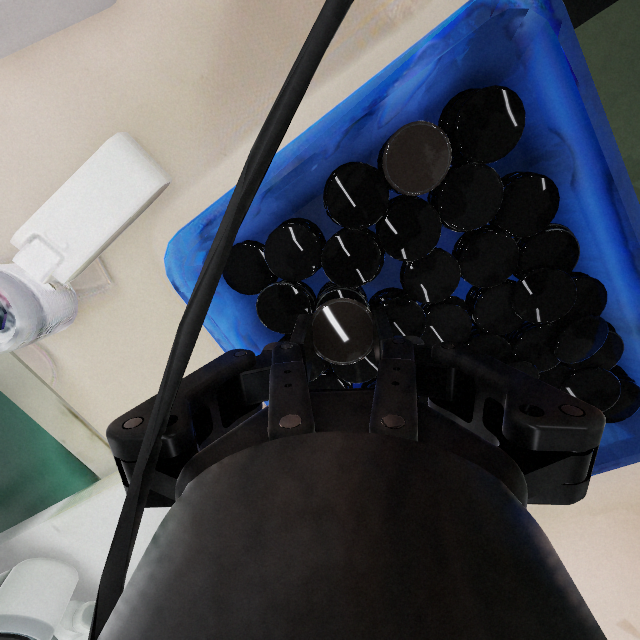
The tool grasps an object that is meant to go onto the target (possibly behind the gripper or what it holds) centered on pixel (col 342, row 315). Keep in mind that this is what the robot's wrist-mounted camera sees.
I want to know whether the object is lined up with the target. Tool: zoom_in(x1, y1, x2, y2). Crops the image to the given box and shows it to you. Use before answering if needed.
zoom_in(260, 250, 410, 400)
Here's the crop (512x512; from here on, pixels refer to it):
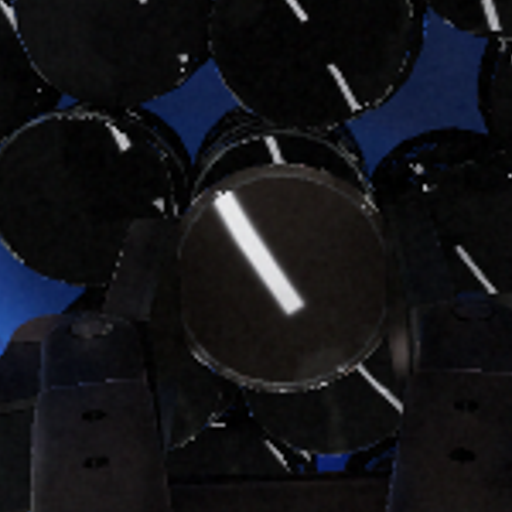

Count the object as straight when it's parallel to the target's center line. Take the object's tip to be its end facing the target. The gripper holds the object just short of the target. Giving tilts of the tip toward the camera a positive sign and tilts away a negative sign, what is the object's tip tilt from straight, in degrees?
-10°

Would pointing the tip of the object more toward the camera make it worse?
No

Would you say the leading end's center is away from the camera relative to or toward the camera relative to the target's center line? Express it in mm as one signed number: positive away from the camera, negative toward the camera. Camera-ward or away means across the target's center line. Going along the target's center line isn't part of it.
-6

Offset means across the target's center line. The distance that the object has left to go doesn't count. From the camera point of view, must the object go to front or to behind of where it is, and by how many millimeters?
To behind, 6 mm

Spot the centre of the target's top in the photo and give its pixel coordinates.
[280, 222]

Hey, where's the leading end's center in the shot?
[281, 277]

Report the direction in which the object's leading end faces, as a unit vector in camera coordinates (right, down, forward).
[0.06, -0.20, 0.98]

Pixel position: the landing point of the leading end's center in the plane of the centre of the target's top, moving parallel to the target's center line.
[278, 194]

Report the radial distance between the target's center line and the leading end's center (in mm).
6 mm
